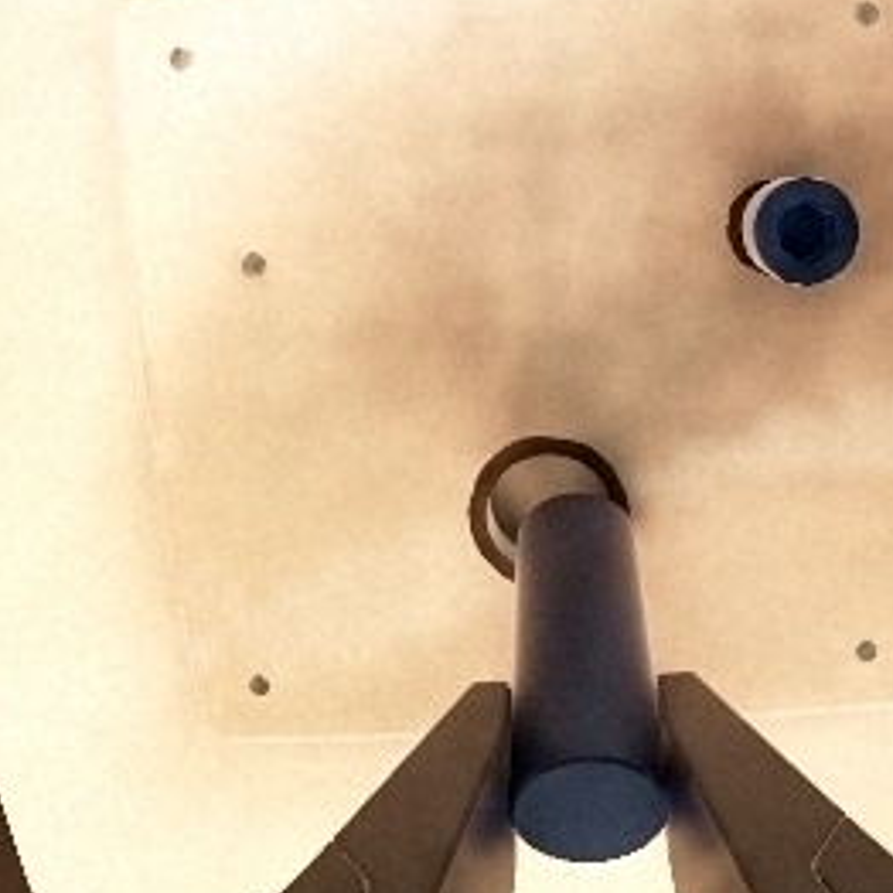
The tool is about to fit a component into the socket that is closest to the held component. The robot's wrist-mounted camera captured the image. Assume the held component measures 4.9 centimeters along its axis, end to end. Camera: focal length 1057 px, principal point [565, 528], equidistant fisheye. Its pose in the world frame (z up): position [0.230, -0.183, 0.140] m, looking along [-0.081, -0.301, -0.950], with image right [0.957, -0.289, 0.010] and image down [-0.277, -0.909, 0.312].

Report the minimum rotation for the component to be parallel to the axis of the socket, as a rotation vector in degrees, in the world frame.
[-14, 4, 0]
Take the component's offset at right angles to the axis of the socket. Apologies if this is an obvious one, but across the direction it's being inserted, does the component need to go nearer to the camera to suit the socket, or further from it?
nearer
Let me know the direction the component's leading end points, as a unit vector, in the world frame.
[0.06, 0.24, -0.97]
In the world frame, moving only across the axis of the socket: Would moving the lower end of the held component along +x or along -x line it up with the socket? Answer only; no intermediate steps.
-x
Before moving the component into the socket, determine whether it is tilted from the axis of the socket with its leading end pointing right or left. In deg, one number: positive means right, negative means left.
0
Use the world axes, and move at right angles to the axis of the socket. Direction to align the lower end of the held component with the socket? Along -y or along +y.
+y
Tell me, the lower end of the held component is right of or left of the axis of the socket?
Right
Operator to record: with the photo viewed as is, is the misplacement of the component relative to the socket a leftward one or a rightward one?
Rightward
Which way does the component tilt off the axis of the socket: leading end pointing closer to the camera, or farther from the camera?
Closer
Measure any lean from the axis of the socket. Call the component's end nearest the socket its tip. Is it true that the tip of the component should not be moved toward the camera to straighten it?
Yes
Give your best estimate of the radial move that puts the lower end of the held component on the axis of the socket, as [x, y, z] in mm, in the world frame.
[-2.7, 3.8, 0.0]
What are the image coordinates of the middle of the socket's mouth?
[549, 515]
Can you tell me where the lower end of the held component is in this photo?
[576, 541]
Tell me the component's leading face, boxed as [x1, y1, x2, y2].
[517, 490, 635, 589]
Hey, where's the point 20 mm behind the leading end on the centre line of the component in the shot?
[581, 633]
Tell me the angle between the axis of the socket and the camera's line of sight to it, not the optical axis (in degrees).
17
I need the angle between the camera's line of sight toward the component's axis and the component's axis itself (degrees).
33
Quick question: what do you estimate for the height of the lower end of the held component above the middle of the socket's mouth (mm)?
2
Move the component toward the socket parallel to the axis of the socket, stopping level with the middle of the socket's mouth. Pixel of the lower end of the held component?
[576, 535]
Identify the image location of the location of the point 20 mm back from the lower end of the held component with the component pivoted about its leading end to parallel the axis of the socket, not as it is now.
[580, 597]
